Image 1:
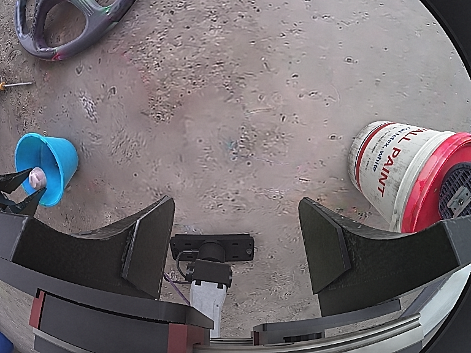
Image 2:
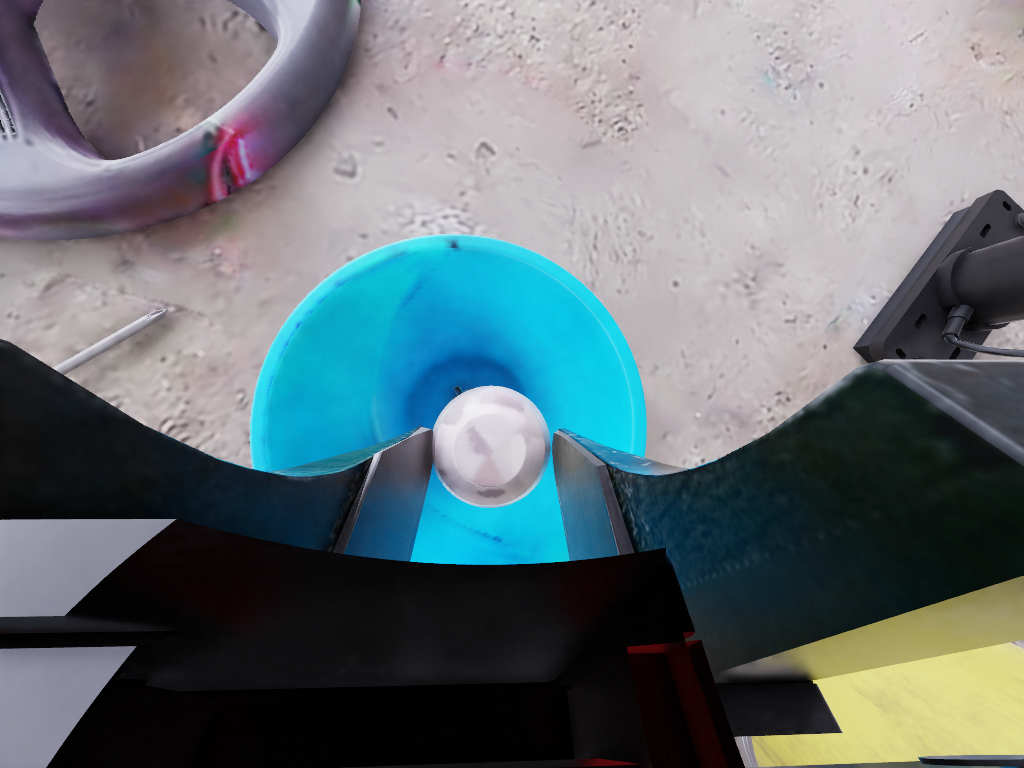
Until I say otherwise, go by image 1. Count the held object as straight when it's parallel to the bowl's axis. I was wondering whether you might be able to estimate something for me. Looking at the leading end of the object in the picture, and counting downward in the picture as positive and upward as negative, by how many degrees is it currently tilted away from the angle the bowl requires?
+4°

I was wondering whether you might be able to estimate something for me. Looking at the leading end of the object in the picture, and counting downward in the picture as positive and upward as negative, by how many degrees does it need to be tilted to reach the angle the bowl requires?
-4°

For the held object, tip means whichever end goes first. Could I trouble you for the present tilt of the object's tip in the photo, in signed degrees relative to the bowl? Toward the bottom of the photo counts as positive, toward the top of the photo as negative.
+4°

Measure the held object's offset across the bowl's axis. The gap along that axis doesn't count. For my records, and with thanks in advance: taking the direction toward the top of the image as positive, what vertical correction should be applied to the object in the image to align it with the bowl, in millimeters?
+15.6 mm

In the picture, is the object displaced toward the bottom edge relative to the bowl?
Yes

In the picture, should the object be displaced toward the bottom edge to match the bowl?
No
